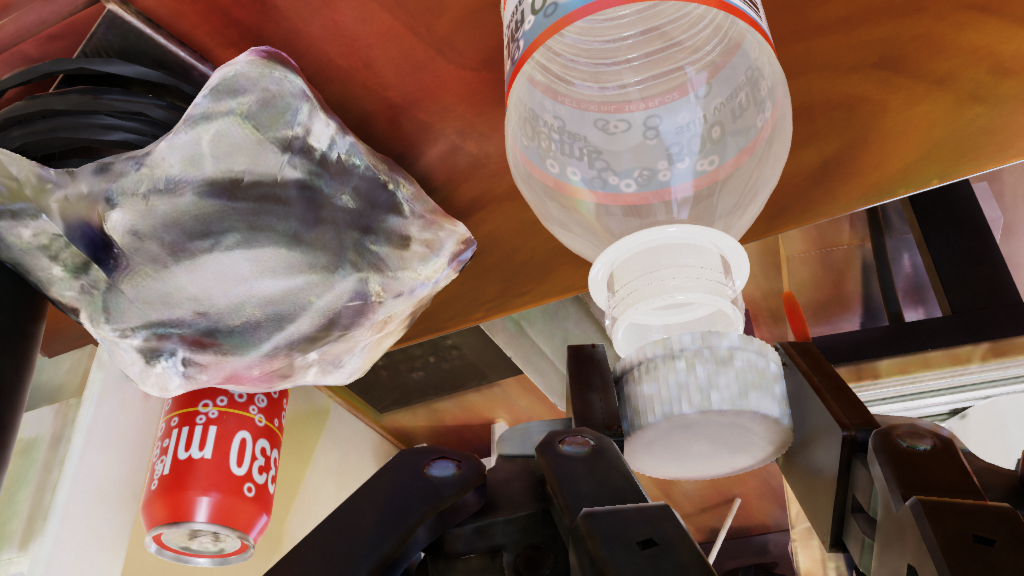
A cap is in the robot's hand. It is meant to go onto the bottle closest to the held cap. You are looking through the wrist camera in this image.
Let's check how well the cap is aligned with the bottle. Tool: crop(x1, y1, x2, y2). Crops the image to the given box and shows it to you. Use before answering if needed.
crop(620, 170, 940, 490)
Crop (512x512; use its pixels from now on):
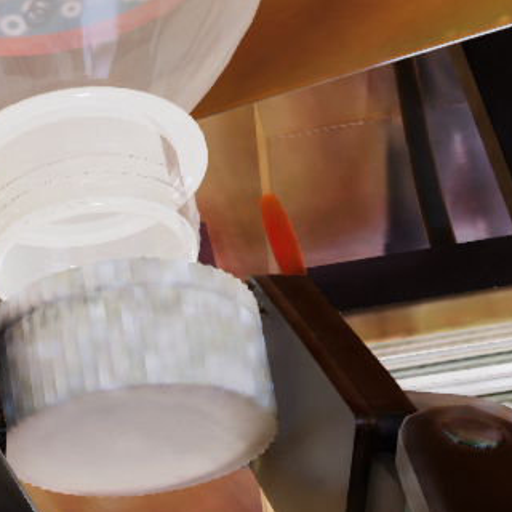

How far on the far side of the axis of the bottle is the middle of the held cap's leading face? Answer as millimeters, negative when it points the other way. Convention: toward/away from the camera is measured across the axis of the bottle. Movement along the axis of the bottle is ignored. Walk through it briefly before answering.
Leading end at (118, 325), bottle at (92, 266)
Gap along the axis ≈ 11.4 mm
Pushed straight on, it lands at (104, 240)
Its miss has a component of 24.0 px to the near side
Scale that way ≈ 4.6 px/mm
Offset = 24.0 / 4.6 = 5.2 mm
Answer: -5.2

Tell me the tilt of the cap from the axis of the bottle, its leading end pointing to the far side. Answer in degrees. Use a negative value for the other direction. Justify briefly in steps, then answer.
If it were straight, the cap would be seen about 60° from end-on
It's seen about 62° from end-on
Its tail end leans 62 - 60 = 2° to the far side, so its leading end points to the near side
Answer: -2

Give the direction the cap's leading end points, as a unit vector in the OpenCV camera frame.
[-0.03, -0.82, 0.57]

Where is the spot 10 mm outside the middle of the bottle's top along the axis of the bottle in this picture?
(103, 339)

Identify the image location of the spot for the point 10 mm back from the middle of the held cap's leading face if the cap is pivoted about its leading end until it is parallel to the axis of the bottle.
(131, 404)

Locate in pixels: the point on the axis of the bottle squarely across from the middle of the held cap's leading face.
(105, 350)

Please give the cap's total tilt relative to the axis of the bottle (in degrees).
2°
